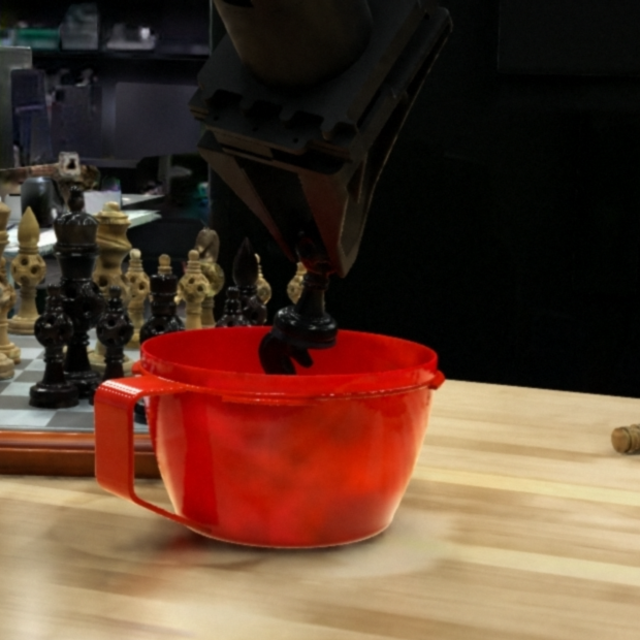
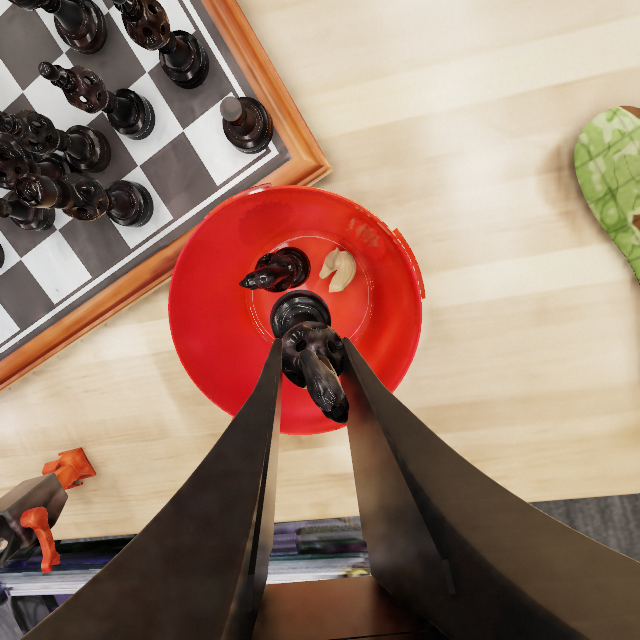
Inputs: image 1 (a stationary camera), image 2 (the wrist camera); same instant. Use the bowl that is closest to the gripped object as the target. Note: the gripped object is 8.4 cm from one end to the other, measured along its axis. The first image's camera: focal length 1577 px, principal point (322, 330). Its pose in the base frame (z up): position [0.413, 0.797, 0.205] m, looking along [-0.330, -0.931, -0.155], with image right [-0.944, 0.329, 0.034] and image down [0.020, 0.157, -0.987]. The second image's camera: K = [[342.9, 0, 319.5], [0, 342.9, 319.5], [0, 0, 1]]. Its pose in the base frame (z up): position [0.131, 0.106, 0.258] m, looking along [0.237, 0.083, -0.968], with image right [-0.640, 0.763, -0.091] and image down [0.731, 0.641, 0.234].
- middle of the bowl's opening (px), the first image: (289, 349)
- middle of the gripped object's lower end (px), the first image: (303, 337)
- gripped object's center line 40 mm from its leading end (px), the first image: (320, 256)
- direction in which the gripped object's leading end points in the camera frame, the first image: [-0.20, 0.92, 0.33]
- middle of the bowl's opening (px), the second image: (290, 320)
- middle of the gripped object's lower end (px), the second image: (300, 319)
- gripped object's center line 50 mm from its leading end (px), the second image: (312, 358)
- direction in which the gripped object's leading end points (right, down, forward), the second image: [-0.15, -0.30, 0.94]
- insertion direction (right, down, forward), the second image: [0.09, -0.23, 0.97]
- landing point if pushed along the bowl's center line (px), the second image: (302, 316)
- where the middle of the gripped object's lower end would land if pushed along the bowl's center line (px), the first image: (303, 350)
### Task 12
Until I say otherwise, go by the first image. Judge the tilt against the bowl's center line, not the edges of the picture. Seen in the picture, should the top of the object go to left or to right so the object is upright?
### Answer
left
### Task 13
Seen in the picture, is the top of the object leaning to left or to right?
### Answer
right
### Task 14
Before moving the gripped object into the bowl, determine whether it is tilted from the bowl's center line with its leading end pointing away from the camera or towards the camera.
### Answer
away
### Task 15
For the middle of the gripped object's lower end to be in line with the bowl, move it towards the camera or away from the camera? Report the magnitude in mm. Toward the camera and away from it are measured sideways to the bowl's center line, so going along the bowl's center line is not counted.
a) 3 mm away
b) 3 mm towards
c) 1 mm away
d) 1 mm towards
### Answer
c
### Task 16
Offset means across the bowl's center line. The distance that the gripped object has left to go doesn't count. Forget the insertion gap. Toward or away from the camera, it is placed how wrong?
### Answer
Too much toward the camera
